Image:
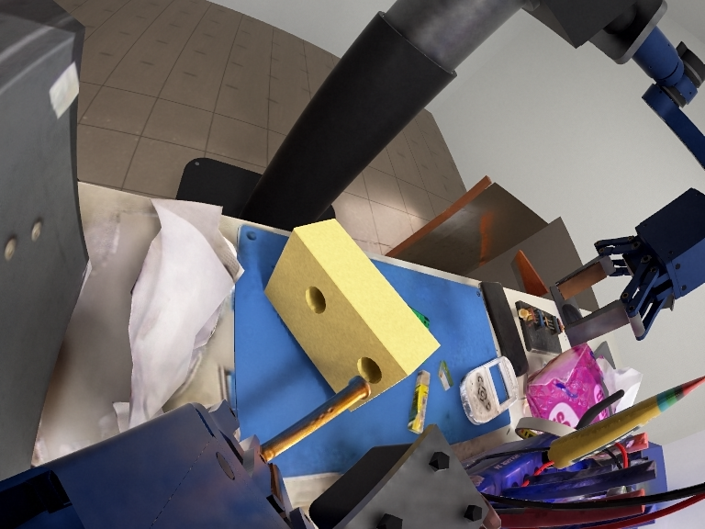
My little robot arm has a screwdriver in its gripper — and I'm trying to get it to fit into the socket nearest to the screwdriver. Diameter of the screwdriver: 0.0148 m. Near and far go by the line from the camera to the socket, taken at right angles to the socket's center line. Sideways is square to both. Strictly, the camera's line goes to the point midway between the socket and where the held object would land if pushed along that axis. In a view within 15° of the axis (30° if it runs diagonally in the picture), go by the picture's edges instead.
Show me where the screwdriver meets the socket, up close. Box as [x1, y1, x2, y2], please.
[300, 320, 430, 450]
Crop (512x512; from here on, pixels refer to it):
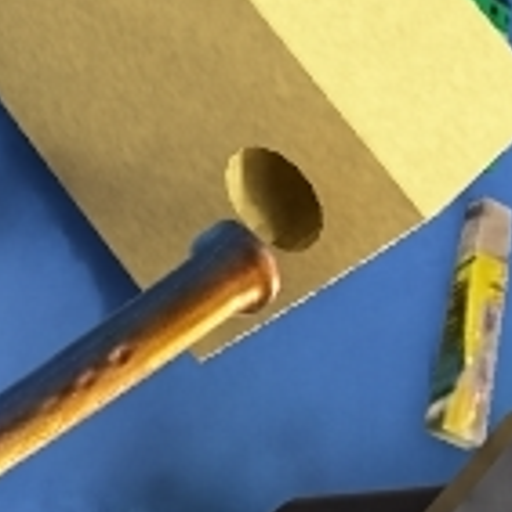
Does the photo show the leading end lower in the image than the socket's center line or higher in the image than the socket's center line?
Lower
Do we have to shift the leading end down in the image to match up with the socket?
No
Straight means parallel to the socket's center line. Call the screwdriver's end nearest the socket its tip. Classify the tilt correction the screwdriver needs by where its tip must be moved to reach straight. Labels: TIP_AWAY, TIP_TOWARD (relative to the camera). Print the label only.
TIP_AWAY
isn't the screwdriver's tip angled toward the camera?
yes
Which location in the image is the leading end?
[254, 254]
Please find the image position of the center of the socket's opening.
[273, 199]
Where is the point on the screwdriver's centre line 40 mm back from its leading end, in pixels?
[46, 401]
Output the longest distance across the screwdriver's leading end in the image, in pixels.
96 px
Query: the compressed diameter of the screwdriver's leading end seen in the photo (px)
42 px
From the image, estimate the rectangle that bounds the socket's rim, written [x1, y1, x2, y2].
[226, 146, 323, 251]
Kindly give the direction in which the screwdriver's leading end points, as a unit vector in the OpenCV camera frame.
[0.73, -0.36, 0.58]
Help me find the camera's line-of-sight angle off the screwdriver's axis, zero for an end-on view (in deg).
64 degrees
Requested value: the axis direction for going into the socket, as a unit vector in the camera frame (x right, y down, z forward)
[0.65, -0.26, 0.71]
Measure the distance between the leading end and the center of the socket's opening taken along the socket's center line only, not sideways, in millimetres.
8 mm
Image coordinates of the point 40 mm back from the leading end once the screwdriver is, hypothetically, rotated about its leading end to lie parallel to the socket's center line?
[64, 395]
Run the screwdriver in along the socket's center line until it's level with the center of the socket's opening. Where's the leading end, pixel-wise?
[285, 230]
